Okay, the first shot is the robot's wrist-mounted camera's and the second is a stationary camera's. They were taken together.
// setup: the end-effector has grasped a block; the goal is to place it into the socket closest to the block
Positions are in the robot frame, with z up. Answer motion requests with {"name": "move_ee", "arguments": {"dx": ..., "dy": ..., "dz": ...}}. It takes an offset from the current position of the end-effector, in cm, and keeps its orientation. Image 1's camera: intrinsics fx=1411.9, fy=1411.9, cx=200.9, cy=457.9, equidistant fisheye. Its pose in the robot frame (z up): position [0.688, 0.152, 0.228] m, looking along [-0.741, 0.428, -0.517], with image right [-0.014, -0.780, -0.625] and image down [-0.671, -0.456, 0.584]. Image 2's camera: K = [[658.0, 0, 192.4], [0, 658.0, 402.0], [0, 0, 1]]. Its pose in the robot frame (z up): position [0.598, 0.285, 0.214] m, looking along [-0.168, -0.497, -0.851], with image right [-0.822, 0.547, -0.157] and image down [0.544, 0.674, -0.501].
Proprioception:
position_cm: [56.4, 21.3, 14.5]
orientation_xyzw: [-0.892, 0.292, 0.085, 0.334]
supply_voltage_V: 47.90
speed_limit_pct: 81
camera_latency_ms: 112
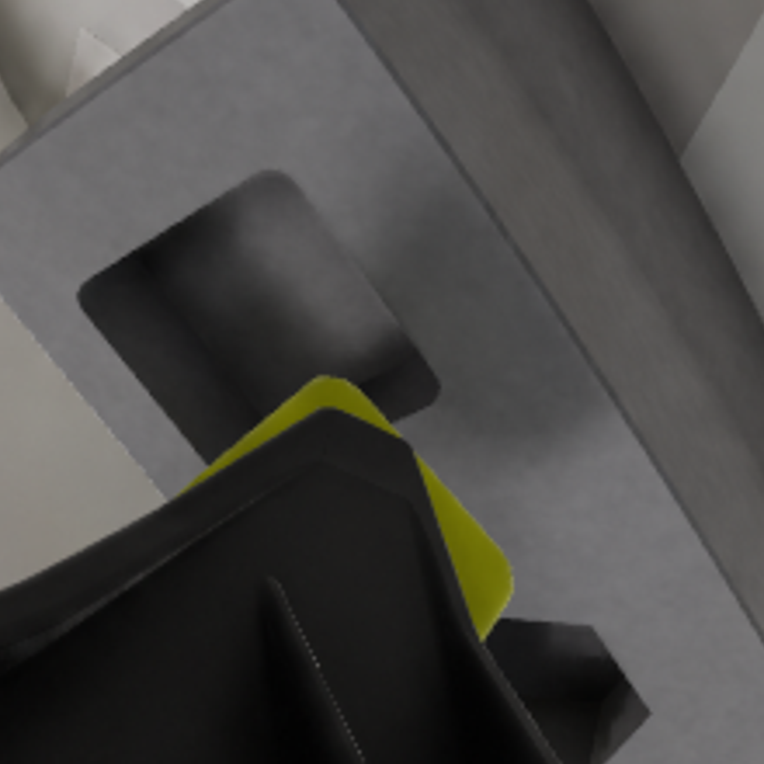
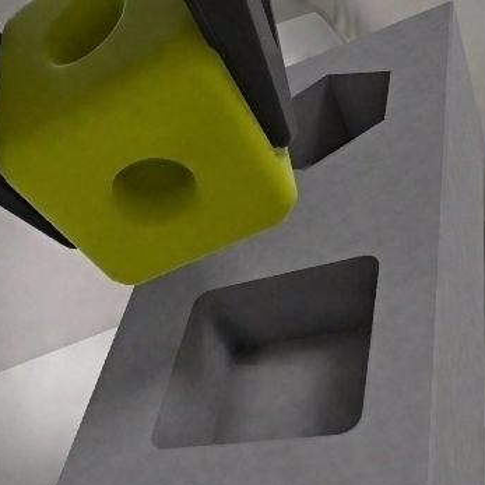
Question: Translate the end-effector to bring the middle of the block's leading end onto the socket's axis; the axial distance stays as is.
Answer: {"name": "move_ee", "arguments": {"dx": 1.0, "dy": 1.8, "dz": 0.4}}

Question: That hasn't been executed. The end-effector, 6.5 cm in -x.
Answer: {"name": "move_ee", "arguments": {"dx": -6.5, "dy": 0.0, "dz": 0.0}}
